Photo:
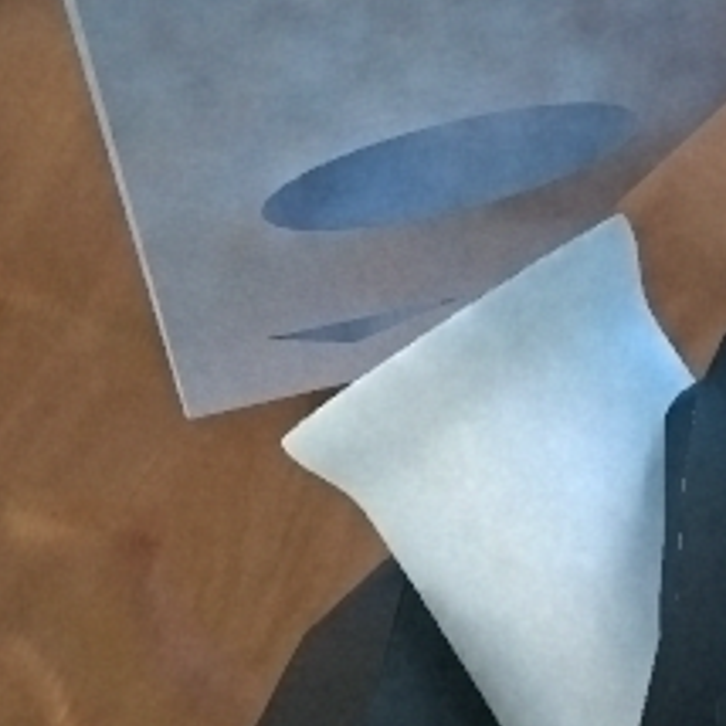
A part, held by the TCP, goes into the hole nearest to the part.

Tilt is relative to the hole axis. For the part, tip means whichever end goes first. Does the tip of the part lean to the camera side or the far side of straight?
It leans to the camera side, by 4°.
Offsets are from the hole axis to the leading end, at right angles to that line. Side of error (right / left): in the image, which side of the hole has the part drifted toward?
Left
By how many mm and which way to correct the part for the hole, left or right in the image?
3 mm right
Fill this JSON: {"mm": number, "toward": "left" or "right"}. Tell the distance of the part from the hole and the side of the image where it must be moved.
{"mm": 3, "toward": "right"}
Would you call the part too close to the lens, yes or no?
Yes
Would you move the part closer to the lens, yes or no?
No
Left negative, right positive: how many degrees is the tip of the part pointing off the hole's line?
-20°
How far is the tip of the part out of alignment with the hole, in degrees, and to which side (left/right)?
20 degrees, left
